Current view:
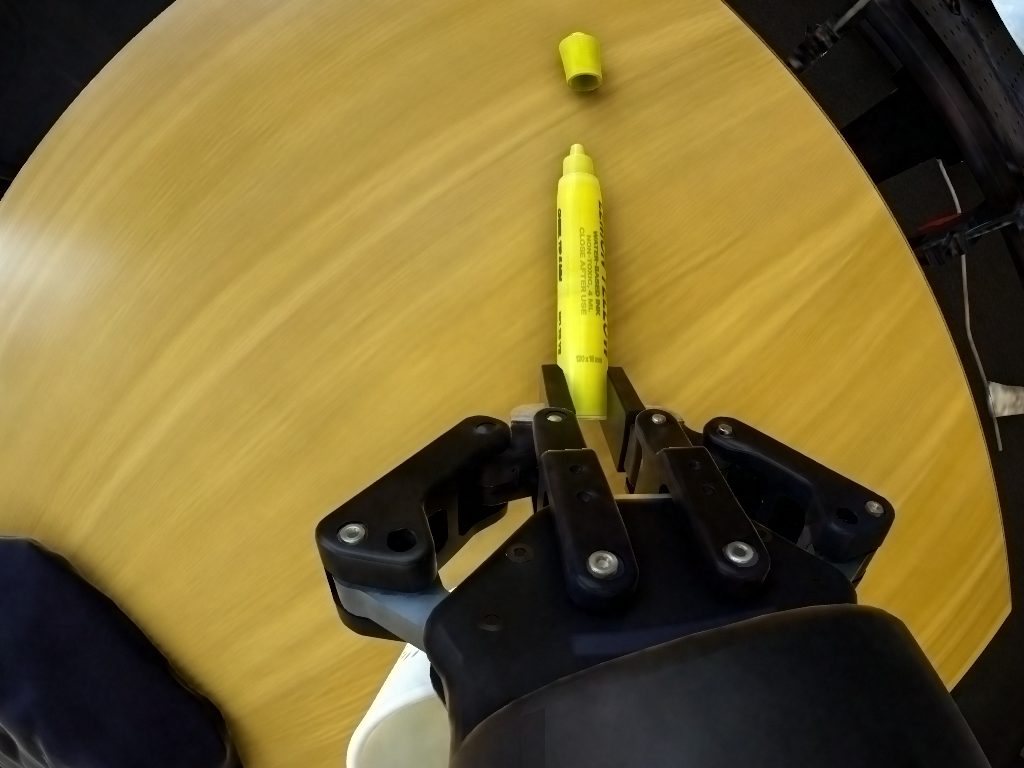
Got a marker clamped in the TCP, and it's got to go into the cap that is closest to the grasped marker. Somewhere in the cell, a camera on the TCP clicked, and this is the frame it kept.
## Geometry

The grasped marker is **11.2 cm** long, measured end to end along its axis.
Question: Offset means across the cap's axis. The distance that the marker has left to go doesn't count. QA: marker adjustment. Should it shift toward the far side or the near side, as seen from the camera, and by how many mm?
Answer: Far side, 4.4 mm
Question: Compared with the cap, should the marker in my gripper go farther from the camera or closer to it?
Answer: It should go farther from the camera.
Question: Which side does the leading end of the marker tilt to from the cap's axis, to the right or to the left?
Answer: Right
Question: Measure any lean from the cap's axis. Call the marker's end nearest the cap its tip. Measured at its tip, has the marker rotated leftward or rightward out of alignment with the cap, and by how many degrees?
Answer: Rightward, 3°
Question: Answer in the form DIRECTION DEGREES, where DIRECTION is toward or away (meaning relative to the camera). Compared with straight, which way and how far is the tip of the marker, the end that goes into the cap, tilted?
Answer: away 8
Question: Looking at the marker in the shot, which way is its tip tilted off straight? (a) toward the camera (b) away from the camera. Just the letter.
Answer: b
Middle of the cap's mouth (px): [584, 82]
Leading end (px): [576, 143]
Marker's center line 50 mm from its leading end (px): [581, 253]
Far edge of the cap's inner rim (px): [585, 89]
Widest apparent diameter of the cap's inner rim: 29 px
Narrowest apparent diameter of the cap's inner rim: 15 px
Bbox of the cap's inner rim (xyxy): [570, 74, 599, 89]
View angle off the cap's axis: 56°
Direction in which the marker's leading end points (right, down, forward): [0.02, -1.00, 0.10]
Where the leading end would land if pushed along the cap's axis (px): [568, 78]
